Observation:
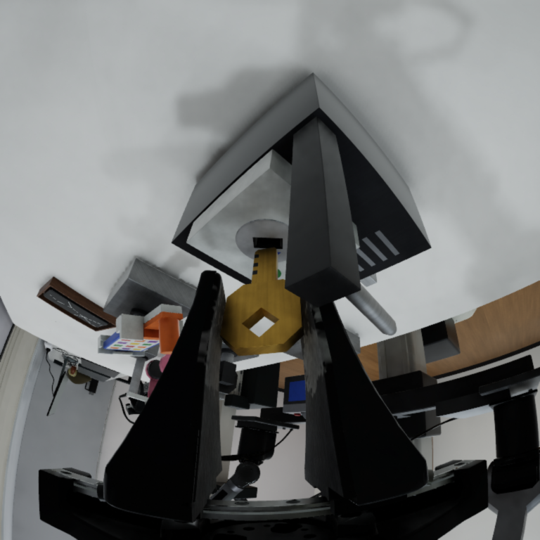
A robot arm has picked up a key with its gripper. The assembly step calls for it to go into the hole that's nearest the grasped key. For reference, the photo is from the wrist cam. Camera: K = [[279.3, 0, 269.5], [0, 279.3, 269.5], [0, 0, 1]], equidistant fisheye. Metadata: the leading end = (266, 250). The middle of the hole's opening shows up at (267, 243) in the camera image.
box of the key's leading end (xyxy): [256, 245, 276, 254]
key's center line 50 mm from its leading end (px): (261, 340)
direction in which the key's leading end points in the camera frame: [0.03, -0.64, 0.76]
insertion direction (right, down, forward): [0.09, -0.81, 0.58]
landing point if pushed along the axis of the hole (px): (267, 247)
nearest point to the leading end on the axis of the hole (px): (267, 246)
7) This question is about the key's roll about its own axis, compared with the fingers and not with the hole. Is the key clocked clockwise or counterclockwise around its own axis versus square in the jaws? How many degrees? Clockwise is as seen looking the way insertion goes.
counterclockwise, 15 degrees
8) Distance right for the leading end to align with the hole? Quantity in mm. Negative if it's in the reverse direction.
0.2
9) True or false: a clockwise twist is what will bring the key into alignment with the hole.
True
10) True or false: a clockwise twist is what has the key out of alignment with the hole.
False
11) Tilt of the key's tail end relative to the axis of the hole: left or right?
right
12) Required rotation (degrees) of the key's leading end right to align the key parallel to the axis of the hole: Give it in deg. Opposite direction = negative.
2
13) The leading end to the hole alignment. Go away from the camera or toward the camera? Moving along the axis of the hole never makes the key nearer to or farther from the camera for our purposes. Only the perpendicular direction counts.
toward
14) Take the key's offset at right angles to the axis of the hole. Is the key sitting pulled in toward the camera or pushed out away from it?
Pushed out away from the camera, 2.8 mm.
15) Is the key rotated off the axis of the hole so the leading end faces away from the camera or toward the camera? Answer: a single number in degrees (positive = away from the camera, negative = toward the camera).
15
